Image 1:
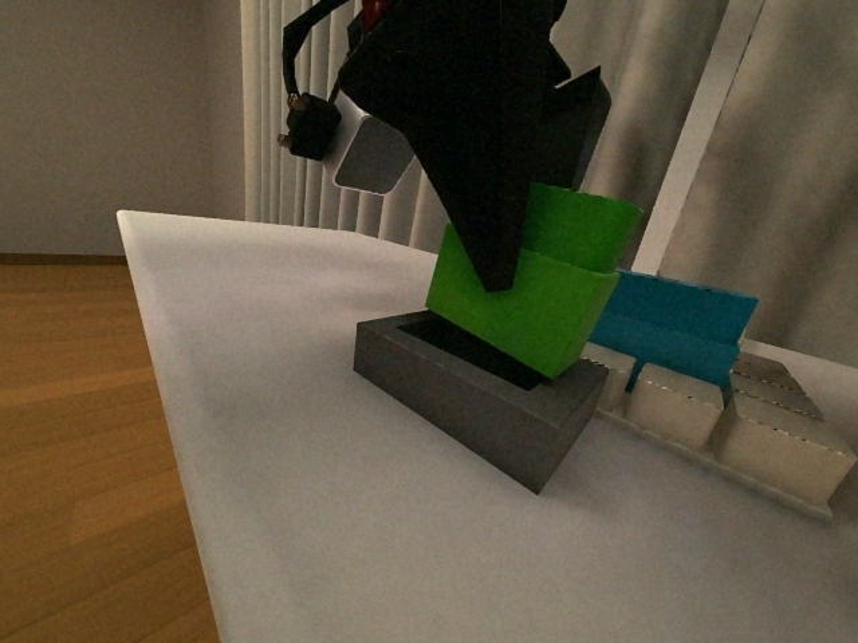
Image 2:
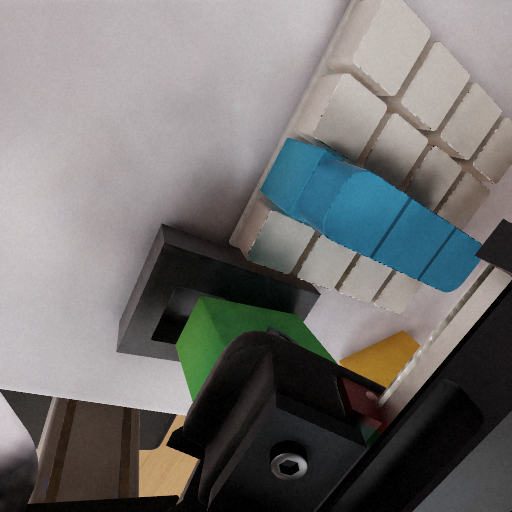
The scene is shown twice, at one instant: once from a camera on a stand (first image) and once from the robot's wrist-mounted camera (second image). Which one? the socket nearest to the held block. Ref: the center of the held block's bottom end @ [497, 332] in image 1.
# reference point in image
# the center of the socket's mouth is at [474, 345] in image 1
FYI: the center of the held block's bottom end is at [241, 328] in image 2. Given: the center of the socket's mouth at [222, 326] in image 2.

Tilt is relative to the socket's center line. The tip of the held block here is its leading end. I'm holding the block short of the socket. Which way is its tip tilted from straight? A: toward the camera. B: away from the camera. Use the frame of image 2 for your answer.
A
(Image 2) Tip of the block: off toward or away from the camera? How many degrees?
Toward, 5°
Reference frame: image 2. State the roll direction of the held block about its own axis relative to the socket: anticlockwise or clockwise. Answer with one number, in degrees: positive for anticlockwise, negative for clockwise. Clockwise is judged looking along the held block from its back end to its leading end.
0
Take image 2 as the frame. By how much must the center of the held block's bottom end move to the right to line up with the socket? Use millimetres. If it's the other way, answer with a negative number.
-9
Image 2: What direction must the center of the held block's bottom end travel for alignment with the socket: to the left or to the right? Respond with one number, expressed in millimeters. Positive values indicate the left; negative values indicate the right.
9
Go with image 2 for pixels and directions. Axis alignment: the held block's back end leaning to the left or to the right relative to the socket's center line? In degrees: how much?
right, 5°
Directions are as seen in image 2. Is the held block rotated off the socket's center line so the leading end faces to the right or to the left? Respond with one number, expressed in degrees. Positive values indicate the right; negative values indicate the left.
-5
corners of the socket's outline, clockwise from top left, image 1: [394, 327], [440, 317], [562, 366], [529, 391]
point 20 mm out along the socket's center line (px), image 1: [483, 301]
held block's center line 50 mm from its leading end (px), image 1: [542, 212]
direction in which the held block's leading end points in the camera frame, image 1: [-0.25, 0.89, 0.38]
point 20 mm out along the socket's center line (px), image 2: [231, 353]
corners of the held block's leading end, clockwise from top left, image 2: [200, 295], [297, 314], [272, 354], [174, 345]
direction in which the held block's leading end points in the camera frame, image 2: [-0.41, -0.47, 0.78]
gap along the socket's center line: 7 mm
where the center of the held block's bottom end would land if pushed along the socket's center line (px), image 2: [237, 319]
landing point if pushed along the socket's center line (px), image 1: [493, 348]
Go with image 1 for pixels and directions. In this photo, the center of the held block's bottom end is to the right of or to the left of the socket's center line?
right
